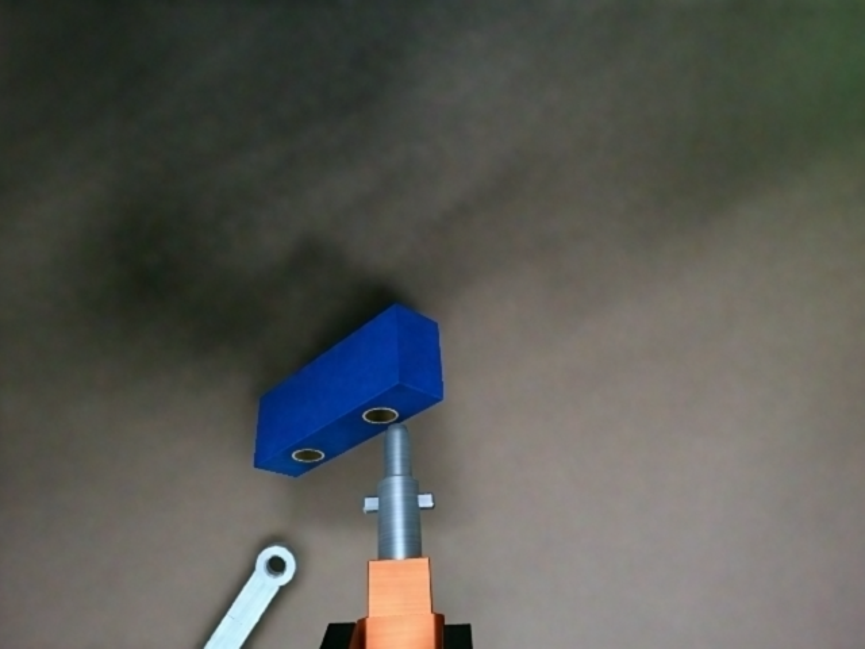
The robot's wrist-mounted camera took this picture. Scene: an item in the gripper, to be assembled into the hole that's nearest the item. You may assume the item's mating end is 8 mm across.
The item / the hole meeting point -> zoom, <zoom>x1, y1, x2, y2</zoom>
<zoom>310, 370, 450, 510</zoom>
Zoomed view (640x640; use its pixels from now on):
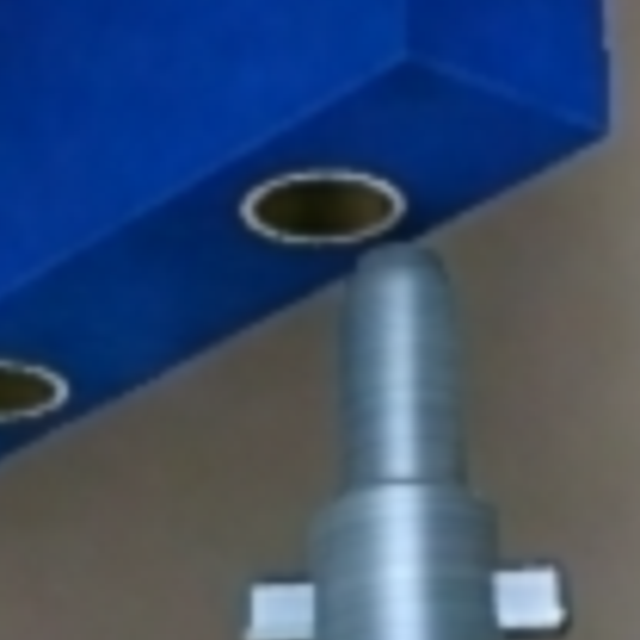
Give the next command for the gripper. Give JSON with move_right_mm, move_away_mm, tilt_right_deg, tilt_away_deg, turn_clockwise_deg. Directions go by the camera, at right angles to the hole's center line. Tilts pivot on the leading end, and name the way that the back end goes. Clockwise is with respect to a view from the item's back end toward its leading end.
{"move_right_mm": -5.0, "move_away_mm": -1.8, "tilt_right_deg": 1, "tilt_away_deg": 2, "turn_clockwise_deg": 0}
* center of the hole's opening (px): (323, 208)
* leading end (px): (398, 259)
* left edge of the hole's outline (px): (252, 211)
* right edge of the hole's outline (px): (393, 205)
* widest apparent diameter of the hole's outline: 141 px
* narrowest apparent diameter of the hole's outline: 61 px
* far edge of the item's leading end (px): (399, 281)
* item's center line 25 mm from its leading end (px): (407, 626)
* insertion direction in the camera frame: [-0.06, -0.83, 0.55]
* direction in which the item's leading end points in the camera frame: [-0.05, -0.81, 0.59]
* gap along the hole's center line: 3.1 mm
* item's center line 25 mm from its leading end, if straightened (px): (412, 631)
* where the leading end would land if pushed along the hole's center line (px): (397, 217)
